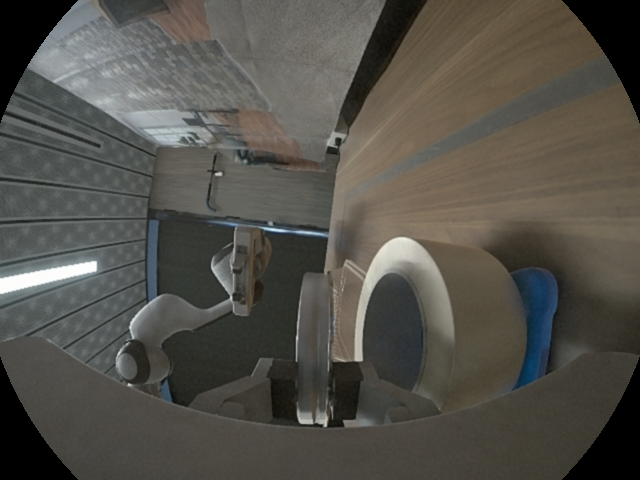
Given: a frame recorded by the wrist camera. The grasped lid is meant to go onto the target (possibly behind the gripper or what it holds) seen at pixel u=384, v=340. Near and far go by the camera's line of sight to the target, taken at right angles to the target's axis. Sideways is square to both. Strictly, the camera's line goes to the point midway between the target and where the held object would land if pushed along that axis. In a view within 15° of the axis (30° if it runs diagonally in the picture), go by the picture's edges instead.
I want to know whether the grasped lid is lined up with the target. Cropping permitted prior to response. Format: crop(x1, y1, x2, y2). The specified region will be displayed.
crop(220, 110, 590, 480)
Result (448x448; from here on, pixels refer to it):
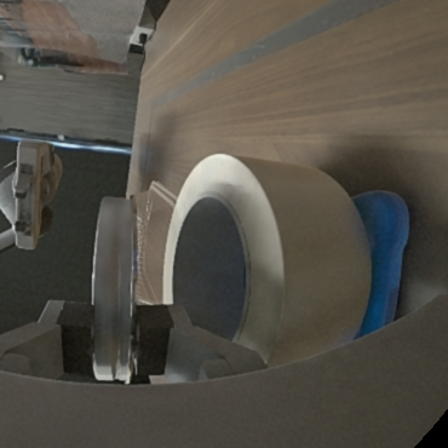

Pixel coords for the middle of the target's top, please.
(199, 279)

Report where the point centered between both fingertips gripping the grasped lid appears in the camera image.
(115, 320)

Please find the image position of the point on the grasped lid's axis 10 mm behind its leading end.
(108, 288)

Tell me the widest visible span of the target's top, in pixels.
252

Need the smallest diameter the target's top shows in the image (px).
118

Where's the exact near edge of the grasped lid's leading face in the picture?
(139, 292)

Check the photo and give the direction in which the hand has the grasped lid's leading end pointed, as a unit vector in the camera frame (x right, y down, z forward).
[1.00, 0.04, 0.01]

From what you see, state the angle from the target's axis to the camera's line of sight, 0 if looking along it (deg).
66

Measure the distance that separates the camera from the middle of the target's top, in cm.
13.6 cm

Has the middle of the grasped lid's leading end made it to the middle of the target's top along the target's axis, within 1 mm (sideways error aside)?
no

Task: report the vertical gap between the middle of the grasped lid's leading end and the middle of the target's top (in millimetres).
30.7

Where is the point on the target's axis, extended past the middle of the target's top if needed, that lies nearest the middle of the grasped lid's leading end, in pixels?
(134, 278)

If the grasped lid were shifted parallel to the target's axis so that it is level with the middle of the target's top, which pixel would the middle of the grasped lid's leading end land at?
(194, 289)

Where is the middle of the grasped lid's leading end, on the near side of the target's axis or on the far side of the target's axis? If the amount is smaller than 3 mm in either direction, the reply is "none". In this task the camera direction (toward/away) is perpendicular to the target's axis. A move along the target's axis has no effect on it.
far side

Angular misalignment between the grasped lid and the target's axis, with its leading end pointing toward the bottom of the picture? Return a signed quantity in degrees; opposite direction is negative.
-1

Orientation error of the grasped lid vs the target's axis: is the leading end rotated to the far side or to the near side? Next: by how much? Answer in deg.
8 deg to the near side

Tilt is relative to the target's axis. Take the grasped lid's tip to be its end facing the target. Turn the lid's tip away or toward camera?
away
